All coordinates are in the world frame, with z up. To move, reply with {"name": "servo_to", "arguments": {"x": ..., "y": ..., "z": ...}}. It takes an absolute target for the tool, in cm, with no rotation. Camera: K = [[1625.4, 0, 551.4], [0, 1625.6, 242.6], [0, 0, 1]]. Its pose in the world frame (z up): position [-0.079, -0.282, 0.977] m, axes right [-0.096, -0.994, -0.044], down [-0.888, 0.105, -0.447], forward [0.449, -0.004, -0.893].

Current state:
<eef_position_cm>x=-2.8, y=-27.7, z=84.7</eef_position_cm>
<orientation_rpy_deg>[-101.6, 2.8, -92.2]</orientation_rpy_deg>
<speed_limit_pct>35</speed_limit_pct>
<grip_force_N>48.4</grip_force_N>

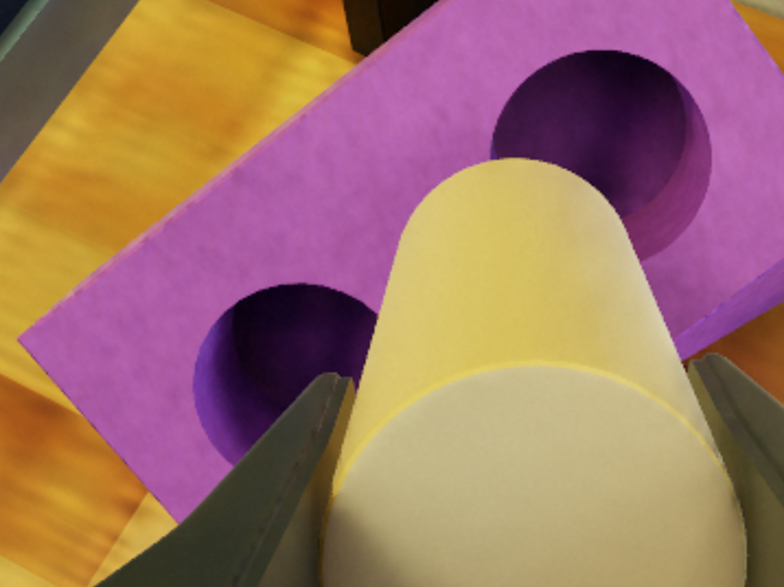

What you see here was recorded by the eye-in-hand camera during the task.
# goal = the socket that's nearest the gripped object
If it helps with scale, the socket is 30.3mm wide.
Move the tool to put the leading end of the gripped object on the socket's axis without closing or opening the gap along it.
{"name": "servo_to", "arguments": {"x": -2.1, "y": -29.0, "z": 85.3}}
